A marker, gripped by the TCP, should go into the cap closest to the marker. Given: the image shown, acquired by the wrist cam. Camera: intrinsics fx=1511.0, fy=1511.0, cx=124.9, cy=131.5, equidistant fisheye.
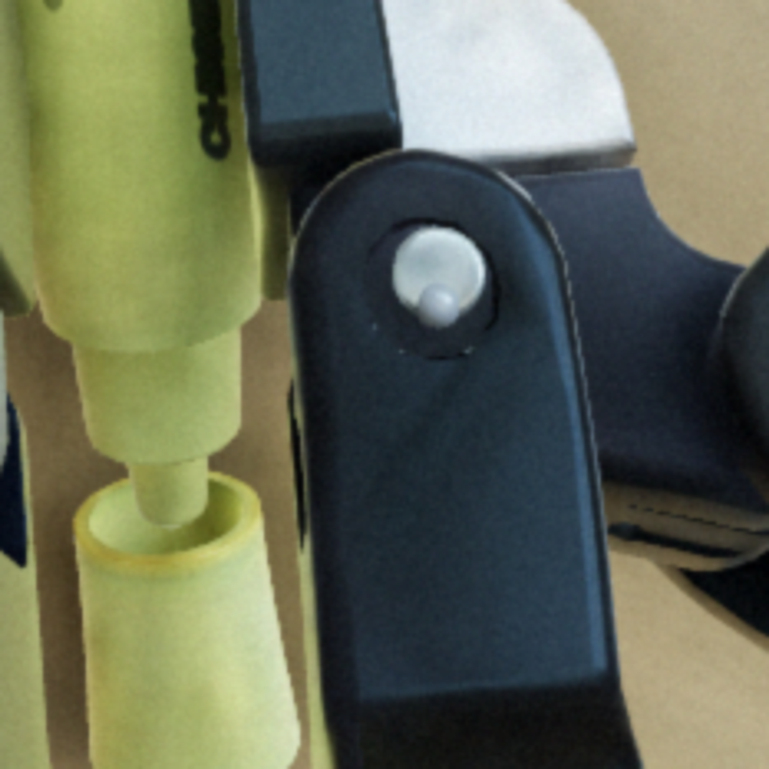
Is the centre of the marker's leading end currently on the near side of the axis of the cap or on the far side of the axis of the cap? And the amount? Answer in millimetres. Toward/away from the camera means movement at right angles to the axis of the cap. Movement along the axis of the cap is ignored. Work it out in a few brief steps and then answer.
Leading end at [174, 529], cap at [166, 513]
Gap along the axis ≈ 2.6 mm
Pushed straight in, it lands at [177, 557]
Its miss has a component of 44.7 px to the near side
Scale that way ≈ 6.46 px/mm
Offset = 44.7 / 6.46 = 6.9 mm
=> 6.9 mm to the near side
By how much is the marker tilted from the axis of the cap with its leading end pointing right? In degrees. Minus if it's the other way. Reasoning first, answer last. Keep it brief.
Leading end at [174, 529]
30 mm back along its center line: [138, 159]
If it were straight, that would be at [128, 154]
The difference has a component of 9.6 px right
At about 14.59 px/mm, that's 9.6 / 14.59 = 0.7 mm
Its back end leans asin(0.7 / 30) = 1° that way, so its leading end points left
=> -1
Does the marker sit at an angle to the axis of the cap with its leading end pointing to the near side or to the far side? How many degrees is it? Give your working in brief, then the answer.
If it were straight, the marker would be seen about 59° from end-on
It's seen about 57° from end-on
Its back end leans 59 - 57 = 2° to the near side, so its leading end points to the far side
=> 2 degrees to the far side
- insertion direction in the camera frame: [0.12, 0.96, 0.27]
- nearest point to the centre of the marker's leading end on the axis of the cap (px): [163, 486]
